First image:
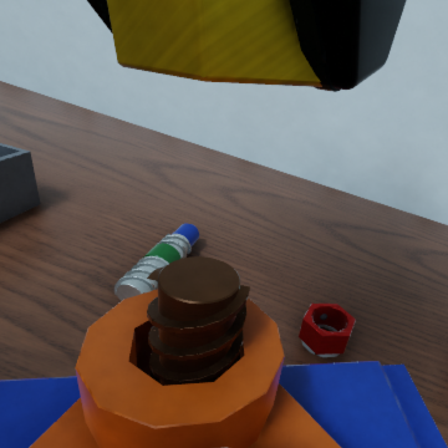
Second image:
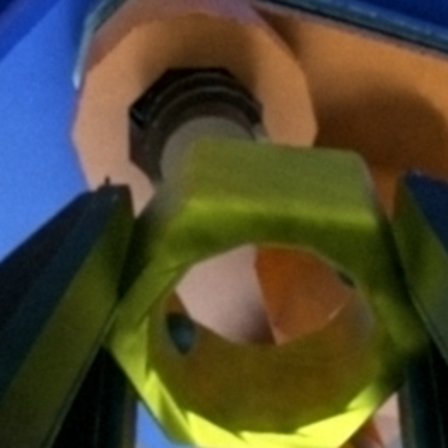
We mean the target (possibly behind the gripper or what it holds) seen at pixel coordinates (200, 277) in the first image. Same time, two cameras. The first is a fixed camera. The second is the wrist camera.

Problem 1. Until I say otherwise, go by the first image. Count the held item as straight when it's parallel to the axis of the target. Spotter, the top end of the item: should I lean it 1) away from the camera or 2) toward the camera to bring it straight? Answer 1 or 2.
2

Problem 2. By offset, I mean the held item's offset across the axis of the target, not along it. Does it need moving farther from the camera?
No.

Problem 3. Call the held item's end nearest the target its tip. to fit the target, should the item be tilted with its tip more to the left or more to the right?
left

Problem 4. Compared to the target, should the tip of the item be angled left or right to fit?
Left.

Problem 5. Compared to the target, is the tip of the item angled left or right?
Right.

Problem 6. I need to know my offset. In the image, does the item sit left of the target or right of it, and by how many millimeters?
Right of it, 4 mm

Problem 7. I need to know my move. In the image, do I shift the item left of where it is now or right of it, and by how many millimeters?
Left of it, 4 mm
